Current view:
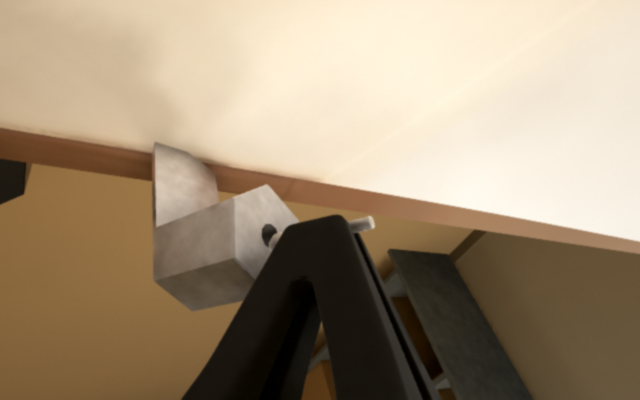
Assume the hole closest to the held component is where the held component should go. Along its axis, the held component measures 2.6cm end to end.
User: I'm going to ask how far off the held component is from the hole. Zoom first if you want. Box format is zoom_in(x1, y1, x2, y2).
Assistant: zoom_in(240, 180, 420, 360)
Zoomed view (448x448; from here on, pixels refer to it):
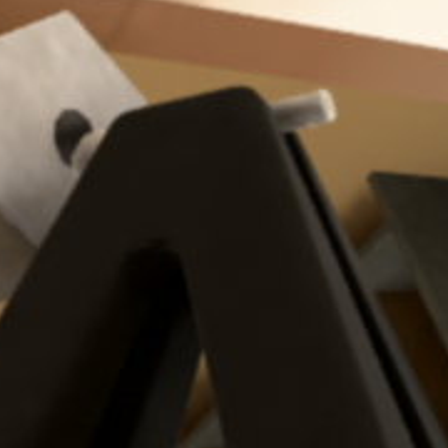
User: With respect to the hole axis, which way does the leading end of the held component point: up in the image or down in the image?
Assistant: Up
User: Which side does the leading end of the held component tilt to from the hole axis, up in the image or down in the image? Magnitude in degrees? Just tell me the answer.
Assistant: Up, 2.2 degrees
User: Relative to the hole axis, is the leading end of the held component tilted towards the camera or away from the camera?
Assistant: Towards
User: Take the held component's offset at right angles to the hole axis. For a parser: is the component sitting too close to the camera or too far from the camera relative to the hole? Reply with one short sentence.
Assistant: It is too close to the camera.
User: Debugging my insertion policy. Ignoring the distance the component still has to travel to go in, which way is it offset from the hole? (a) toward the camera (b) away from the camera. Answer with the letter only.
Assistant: a
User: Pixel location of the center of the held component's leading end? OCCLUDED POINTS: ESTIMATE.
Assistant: (81, 165)
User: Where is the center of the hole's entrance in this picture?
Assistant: (76, 140)
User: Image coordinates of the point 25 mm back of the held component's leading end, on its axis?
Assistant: (319, 109)
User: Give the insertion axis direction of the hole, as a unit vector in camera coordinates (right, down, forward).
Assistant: [-0.82, 0.27, 0.51]
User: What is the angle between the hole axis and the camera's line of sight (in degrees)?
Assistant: 51.5 degrees
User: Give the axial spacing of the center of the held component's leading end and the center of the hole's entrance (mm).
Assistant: 3.2 mm
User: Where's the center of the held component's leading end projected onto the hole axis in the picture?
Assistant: (100, 133)
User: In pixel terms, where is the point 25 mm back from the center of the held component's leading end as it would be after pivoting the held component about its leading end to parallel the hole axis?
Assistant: (308, 101)
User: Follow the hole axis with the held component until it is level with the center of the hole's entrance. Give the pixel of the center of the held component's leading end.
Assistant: (57, 172)
